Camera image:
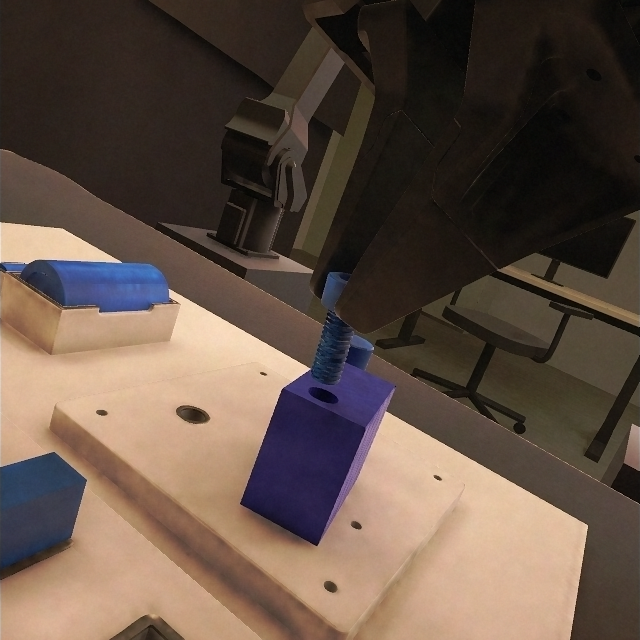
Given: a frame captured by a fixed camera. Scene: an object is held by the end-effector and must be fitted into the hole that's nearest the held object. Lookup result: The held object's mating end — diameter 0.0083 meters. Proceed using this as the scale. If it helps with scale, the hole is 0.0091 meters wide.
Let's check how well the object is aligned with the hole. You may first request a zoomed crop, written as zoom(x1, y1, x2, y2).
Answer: zoom(260, 280, 410, 430)
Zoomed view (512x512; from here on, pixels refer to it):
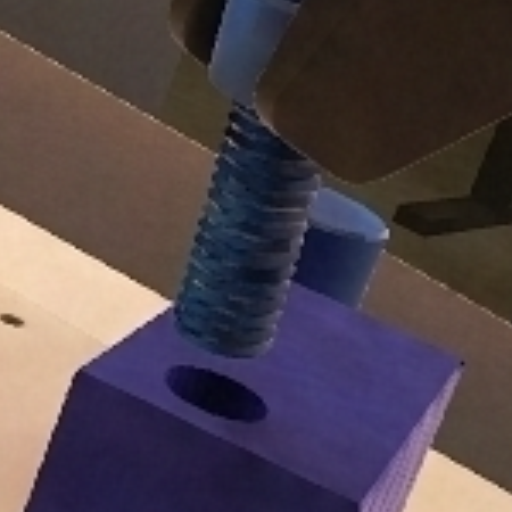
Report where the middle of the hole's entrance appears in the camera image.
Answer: [215, 393]
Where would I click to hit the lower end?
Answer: [221, 333]
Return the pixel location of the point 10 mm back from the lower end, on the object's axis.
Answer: [253, 218]
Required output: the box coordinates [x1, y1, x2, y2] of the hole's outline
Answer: [162, 365, 268, 422]
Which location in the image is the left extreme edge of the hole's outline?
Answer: [162, 372]
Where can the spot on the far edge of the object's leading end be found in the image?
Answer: [228, 314]
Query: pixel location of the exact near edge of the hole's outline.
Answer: [208, 413]
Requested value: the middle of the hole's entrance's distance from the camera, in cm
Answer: 15.4 cm
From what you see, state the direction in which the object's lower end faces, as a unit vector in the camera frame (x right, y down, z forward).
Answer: [-0.25, 0.92, 0.31]
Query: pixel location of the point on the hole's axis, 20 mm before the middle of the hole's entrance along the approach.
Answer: [301, 170]
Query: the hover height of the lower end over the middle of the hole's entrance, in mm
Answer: 6.1
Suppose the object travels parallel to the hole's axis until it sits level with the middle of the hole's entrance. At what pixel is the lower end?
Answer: [195, 401]
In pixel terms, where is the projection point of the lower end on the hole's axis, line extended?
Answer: [241, 326]
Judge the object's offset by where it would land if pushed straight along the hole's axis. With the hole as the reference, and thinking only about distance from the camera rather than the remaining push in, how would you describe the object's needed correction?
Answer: Further from the camera
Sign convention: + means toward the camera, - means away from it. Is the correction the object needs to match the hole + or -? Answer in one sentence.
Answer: The correction is -.
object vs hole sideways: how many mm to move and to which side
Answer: 1.3 mm, right
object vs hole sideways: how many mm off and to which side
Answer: 1.3 mm, left
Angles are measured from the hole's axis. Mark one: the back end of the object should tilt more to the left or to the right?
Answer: right
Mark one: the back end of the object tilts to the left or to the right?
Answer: left
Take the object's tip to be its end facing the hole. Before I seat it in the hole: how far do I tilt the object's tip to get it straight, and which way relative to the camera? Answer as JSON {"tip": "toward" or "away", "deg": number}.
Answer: {"tip": "toward", "deg": 4}
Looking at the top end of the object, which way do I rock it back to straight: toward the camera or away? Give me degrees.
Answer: Away from the camera, 4°
